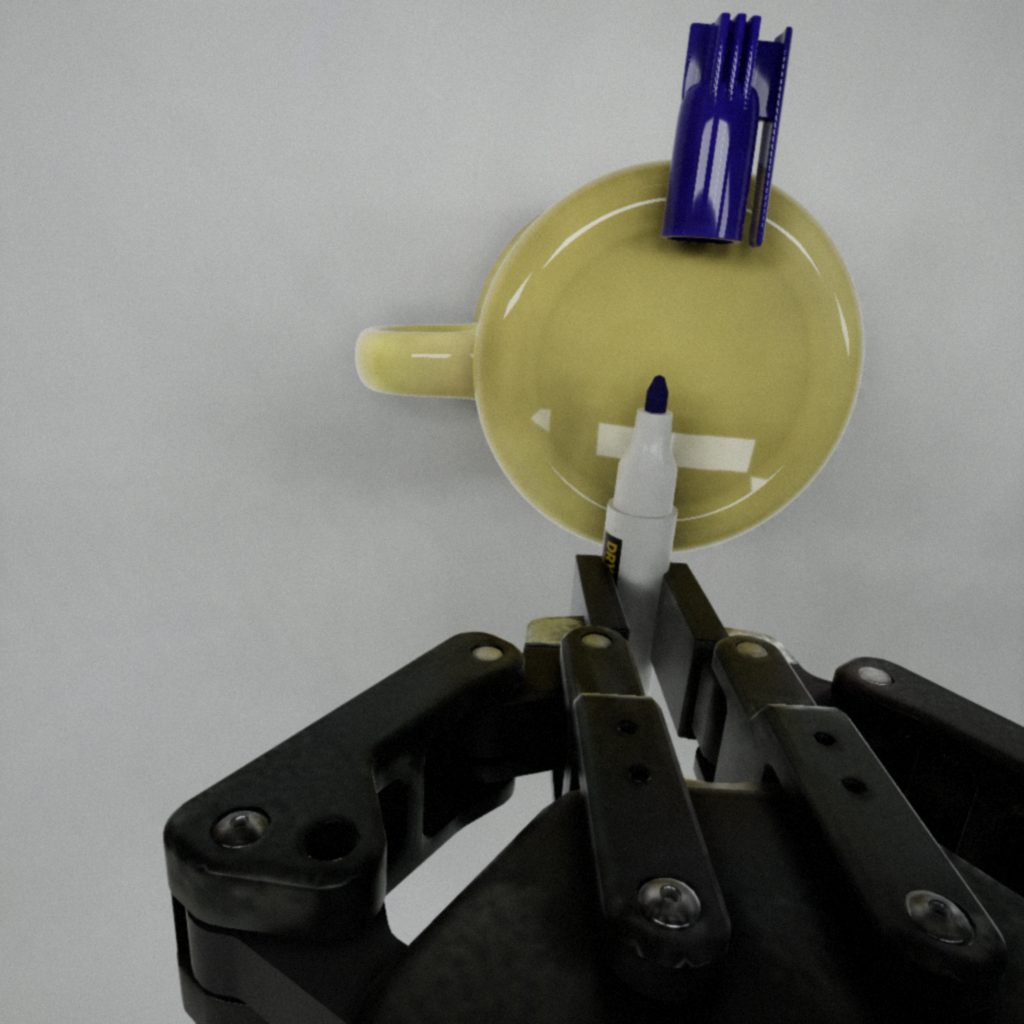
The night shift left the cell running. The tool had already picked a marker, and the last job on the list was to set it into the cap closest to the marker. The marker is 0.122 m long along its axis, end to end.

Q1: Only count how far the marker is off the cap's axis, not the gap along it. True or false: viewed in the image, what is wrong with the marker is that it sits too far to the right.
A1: False

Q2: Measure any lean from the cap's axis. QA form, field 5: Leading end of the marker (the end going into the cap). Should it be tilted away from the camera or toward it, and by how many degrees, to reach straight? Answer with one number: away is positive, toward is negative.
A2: 3°

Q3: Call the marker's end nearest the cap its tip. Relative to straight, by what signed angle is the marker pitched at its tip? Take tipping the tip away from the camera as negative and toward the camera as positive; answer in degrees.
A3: +3°

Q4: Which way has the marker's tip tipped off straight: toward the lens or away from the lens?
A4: Toward the lens, by 3°.
